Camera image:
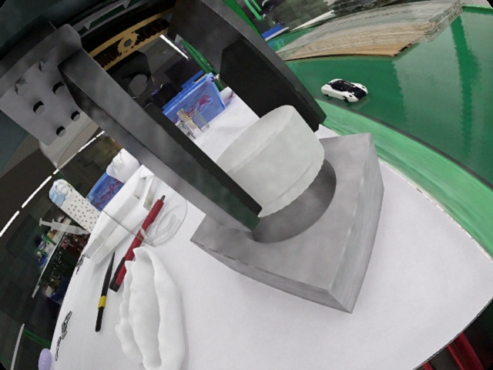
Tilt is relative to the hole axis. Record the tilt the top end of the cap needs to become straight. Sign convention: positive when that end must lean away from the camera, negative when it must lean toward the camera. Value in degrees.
-11°

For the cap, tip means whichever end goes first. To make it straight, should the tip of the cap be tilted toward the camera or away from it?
The tip should be tilted 11° away from the camera.

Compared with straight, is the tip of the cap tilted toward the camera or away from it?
The tip is tilted 11° toward the camera.

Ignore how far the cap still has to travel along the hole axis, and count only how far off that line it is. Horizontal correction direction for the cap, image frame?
left

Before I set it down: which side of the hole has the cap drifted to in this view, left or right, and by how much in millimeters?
Right, 3.0 millimeters

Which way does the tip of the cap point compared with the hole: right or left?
Right

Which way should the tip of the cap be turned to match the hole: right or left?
Left

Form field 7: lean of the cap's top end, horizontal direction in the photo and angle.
Left, 5°

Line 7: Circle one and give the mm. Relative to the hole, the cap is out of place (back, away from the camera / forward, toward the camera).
Back, away from the camera, 1.8 mm

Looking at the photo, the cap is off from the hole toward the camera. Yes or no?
No

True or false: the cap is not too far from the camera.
False
